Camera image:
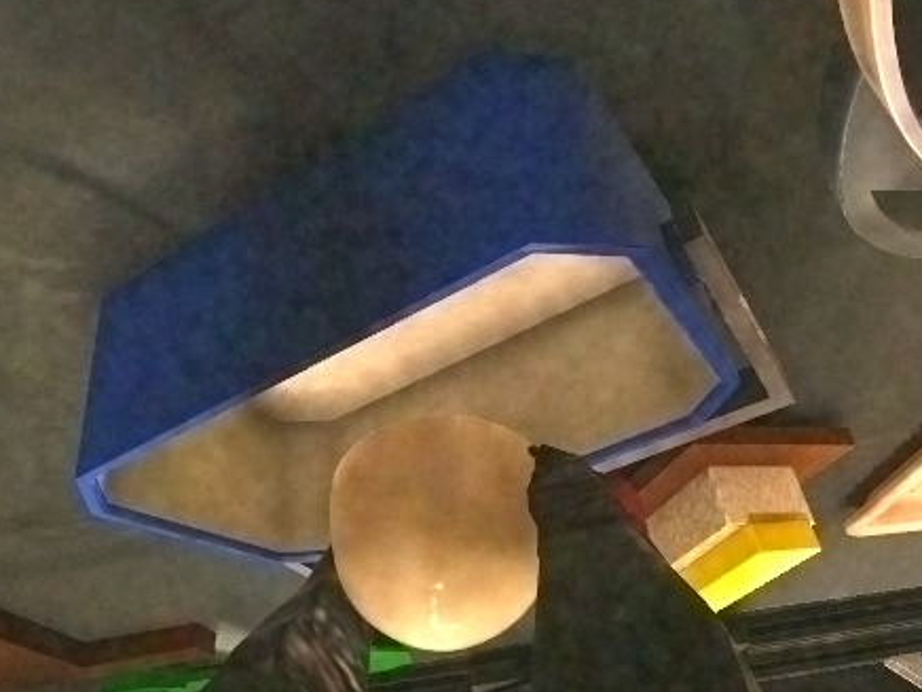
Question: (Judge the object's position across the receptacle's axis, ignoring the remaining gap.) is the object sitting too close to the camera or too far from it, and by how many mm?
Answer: too close to the camera, 9.8 mm
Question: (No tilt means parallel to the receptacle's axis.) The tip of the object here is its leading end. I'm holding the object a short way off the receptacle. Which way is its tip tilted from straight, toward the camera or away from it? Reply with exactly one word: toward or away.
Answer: away
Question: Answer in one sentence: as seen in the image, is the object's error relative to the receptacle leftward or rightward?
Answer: Its error is rightward.
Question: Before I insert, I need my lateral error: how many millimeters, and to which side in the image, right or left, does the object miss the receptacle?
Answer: 5.7 mm, right
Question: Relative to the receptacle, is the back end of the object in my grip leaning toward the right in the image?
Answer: No
